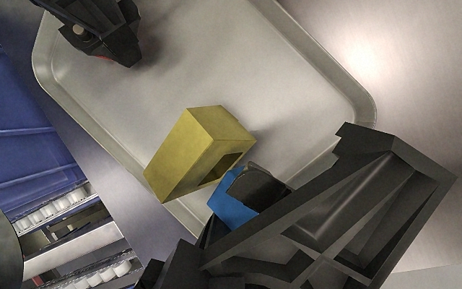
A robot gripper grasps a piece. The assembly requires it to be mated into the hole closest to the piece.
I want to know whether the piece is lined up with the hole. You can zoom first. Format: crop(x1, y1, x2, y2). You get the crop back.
crop(180, 130, 280, 230)
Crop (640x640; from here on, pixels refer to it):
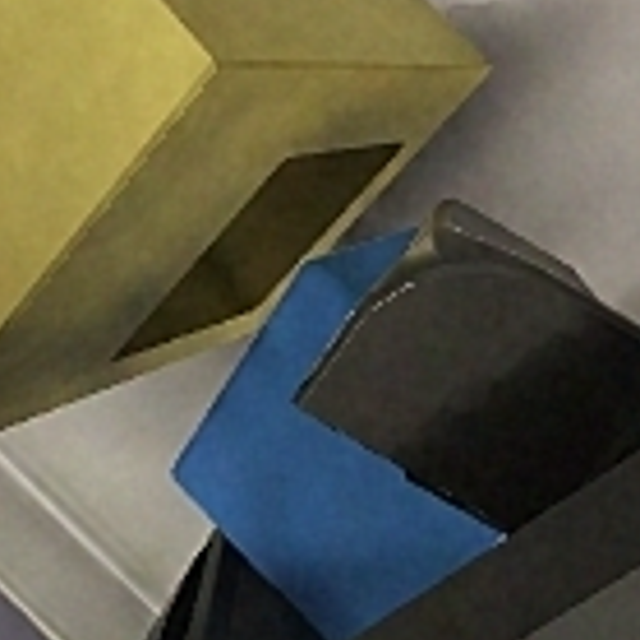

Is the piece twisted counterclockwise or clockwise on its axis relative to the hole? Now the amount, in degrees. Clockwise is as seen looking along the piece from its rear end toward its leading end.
0°

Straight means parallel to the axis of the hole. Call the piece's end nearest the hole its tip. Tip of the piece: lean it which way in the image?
Right

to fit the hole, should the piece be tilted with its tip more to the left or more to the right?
right

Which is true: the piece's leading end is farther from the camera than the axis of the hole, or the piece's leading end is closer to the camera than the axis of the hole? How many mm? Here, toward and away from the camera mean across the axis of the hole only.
Unclear from this view: probably between 13.0 mm closer and 2.0 mm closer. A closer look or another angle would help.

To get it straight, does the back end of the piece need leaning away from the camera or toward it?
Away from the camera

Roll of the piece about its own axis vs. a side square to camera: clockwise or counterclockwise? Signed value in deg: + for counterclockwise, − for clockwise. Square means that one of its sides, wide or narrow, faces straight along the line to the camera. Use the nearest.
29
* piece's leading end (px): (298, 339)
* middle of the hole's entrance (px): (268, 245)
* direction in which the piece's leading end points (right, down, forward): [-0.72, -0.58, 0.37]
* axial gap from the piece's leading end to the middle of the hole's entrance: 15.4 mm
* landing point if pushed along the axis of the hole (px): (232, 257)
